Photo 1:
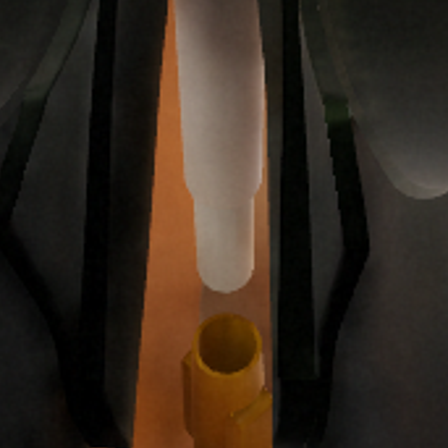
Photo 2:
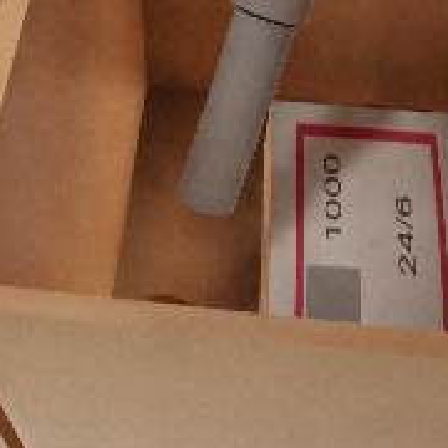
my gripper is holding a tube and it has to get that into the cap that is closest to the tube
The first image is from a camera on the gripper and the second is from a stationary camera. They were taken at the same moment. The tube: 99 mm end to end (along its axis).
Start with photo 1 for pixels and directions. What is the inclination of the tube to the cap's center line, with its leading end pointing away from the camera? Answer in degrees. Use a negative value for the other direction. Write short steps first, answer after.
If it were straight, the tube would be seen about 33° from end-on
It's seen about 24° from end-on
Its tail end leans 33 - 24 = 9° closer to the camera, so its leading end points farther from the camera
Answer: 9
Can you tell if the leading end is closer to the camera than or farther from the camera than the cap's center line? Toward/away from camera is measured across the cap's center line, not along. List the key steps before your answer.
Photo 1: leading end at [225, 264], cap at [226, 345]
Photo 2: leading end at [204, 201], cap at [180, 310]
Let g be the gap along the axis, d the offset away from photo 1's camera, and s the offset to the right in photo 1
s ≈ -0.1 mm
In photo 1 it looks 10.0 mm out along the axis: 0.5 g + 0.86 d = 10.0
In photo 2 it looks 14.3 mm out along the axis: 0.93 g + 0.34 d + 0.11 s = 14.3
Solving: g = 14.1 mm, d = 3.4 mm
Answer: Farther
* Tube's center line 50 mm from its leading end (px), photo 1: [221, 70]
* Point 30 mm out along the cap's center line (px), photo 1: [226, 215]
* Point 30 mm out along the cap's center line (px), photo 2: [247, 88]
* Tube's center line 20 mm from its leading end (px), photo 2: [253, 57]
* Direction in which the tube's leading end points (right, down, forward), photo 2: [-0.22, 0.84, 0.49]
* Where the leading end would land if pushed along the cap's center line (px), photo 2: [174, 299]
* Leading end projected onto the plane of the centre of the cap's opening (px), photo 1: [225, 323]
